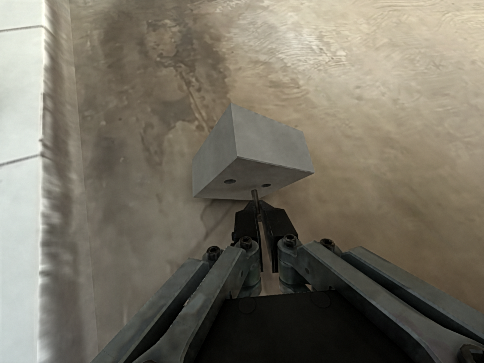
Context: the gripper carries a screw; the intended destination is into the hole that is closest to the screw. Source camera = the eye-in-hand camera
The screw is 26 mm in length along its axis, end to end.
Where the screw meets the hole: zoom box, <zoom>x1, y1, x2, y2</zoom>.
<zoom>200, 150, 300, 250</zoom>
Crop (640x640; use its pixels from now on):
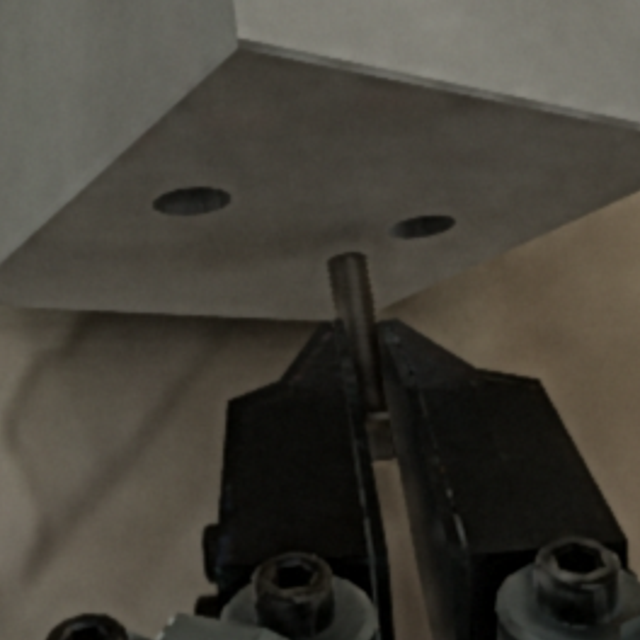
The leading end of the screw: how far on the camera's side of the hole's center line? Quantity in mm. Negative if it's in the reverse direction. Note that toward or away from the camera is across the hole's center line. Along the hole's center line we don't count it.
+3
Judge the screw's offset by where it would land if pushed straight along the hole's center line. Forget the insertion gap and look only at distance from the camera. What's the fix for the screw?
Move it away from the camera.
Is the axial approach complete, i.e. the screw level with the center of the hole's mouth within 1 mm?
No
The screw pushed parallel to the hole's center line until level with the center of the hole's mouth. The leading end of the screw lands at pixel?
x=343, y=233
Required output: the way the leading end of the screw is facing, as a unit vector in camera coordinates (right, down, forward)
[-0.12, -0.93, 0.34]
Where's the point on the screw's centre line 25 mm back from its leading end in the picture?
x=375, y=452
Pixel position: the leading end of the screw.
x=347, y=257
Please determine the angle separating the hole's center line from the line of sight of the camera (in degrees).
72 degrees
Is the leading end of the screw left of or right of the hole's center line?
Left
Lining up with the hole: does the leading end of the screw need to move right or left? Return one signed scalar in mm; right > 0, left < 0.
+10
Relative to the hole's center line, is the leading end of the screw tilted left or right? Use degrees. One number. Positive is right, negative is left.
0
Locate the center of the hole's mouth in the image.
x=421, y=227
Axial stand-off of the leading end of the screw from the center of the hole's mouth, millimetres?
3 mm
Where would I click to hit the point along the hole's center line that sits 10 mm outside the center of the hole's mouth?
x=434, y=300
